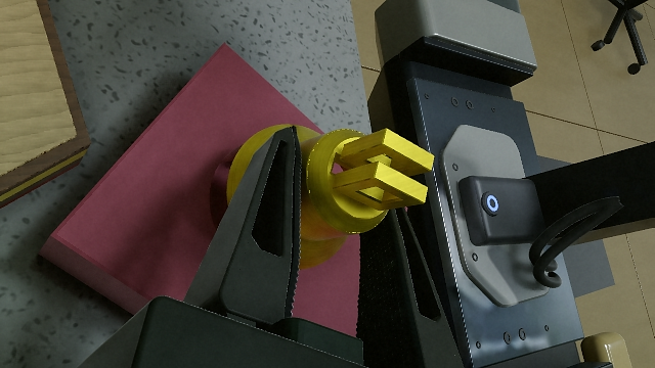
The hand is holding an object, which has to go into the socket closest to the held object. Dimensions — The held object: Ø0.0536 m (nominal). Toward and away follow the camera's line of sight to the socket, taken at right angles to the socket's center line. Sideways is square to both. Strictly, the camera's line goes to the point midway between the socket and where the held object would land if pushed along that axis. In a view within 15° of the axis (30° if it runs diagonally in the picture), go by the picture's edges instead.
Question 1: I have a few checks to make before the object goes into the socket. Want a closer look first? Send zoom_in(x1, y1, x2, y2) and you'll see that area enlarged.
zoom_in(150, 40, 460, 350)
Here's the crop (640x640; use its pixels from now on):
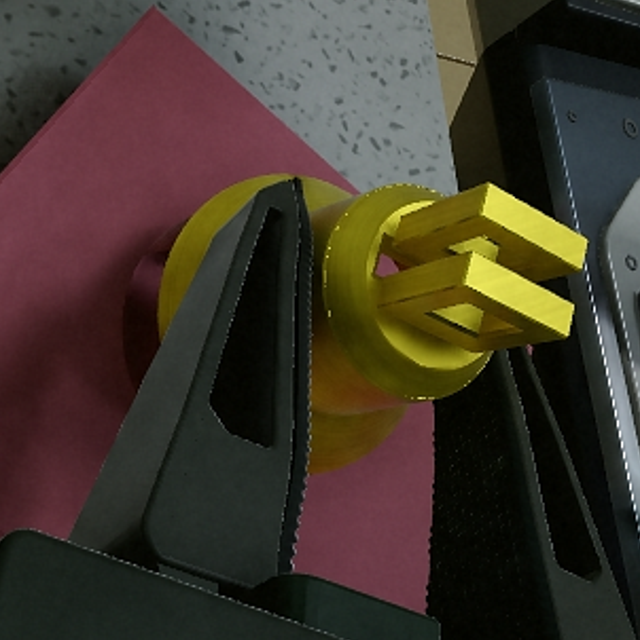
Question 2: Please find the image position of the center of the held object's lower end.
(301, 321)
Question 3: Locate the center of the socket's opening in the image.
(258, 342)
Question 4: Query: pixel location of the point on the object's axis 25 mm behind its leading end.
(378, 301)
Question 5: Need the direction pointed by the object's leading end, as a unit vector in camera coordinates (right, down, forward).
[-0.53, 0.15, 0.83]
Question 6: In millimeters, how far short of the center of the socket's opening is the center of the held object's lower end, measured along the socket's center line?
17.2 mm
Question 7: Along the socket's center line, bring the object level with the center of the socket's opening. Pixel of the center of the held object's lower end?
(254, 345)
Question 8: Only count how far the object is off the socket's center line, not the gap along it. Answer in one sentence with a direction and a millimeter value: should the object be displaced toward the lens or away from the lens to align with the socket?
It should be displaced 0.9 mm away from the lens.
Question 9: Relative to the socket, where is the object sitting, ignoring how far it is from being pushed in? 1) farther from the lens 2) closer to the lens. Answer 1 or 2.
2
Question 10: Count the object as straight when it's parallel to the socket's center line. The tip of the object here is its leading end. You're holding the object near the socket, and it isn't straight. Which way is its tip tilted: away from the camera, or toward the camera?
away
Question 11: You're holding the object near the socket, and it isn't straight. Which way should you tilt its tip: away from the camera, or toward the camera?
toward
